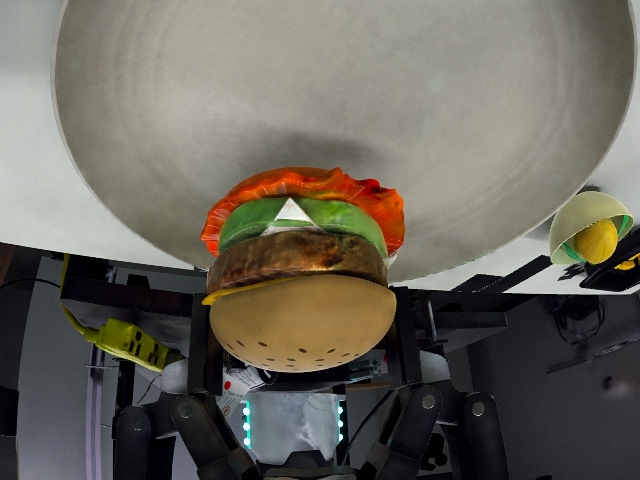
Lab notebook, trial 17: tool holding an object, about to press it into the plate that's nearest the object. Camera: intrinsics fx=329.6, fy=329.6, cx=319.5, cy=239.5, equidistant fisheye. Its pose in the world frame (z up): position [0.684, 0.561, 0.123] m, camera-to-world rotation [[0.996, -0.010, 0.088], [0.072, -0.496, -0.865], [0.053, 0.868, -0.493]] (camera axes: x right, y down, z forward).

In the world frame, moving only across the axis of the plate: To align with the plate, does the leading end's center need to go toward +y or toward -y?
+y
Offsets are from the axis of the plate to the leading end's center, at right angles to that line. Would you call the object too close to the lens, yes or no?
No
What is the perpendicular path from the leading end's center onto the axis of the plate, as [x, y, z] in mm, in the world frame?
[26.1, 19.8, 0.0]
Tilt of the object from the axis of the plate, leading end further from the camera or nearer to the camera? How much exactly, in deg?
1° further
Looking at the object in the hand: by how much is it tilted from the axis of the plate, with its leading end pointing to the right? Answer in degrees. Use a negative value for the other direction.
0
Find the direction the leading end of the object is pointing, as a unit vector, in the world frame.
[0.00, -0.02, -1.00]
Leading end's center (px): (300, 217)
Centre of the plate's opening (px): (366, 175)
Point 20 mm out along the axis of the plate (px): (373, 216)
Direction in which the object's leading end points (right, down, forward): [-0.05, -0.86, 0.51]
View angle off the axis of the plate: 50°
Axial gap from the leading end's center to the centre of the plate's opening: 7 mm
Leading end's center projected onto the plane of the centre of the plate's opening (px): (300, 204)
